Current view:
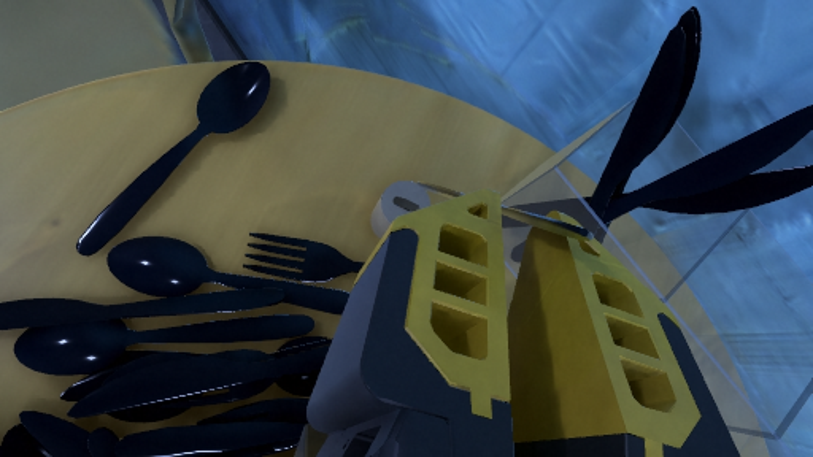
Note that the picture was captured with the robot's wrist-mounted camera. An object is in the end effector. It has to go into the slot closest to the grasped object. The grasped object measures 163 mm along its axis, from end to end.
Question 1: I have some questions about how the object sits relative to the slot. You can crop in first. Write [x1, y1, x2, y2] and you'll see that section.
[350, 100, 510, 260]
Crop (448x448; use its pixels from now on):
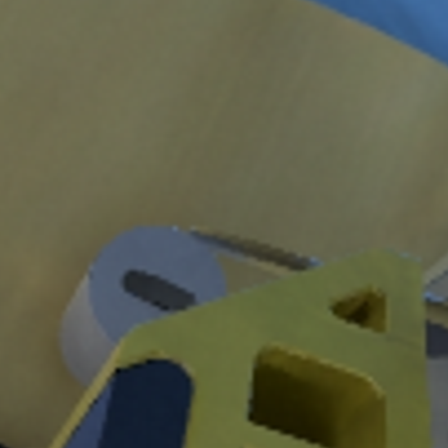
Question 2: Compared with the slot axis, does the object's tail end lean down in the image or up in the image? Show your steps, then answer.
Bottom at (211, 241)
50 mm back along its center line: (282, 263)
If it were straight, that would be at (299, 134)
The difference has a component of 121.7 px down in the image
At about 6.58 px/mm, that's 121.7 / 6.58 = 18.5 mm
Its tail end leans asin(18.5 / 50) = 22° that way, so its bottom points up in the image
So: down
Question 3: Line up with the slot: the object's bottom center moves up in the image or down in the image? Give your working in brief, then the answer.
Bottom at (211, 241), slot at (159, 292)
Gap along the axis ≈ 18.6 mm
Pushed straight in, it lands at (186, 271)
Its miss has a component of 23.0 px up in the image
Scale that way ≈ 5.04 px/mm
Offset = 23.0 / 5.04 = 4.6 mm
So: down
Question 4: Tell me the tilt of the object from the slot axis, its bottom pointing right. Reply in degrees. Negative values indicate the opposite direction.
+2
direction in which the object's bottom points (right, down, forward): [-0.17, -0.15, 0.98]
